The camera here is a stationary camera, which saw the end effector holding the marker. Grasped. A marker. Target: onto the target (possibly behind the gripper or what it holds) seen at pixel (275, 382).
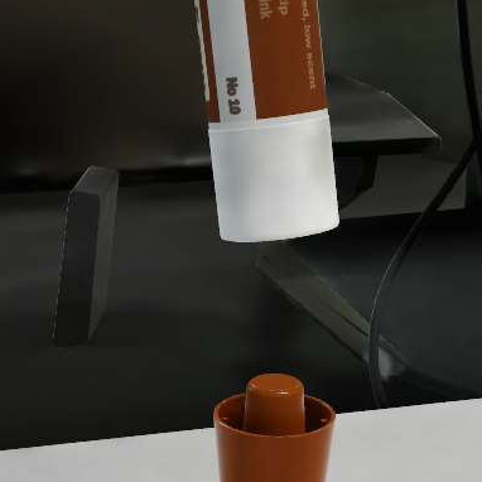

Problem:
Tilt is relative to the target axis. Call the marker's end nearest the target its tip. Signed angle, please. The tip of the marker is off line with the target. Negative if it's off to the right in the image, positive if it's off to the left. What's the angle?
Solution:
-7°
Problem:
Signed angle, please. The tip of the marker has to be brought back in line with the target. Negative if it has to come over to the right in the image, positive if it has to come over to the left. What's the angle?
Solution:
7°
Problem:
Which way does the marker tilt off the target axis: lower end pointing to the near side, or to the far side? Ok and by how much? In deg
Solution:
near side, 8 deg
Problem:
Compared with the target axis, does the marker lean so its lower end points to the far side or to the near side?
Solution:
near side
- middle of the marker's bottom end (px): [279, 231]
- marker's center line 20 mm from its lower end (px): [265, 96]
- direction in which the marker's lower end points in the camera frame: [0.13, 0.96, 0.23]
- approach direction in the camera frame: [0.01, 0.93, 0.38]
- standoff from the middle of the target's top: 0.0241 m
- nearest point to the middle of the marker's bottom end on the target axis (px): [279, 232]
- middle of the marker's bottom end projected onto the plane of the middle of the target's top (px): [275, 381]
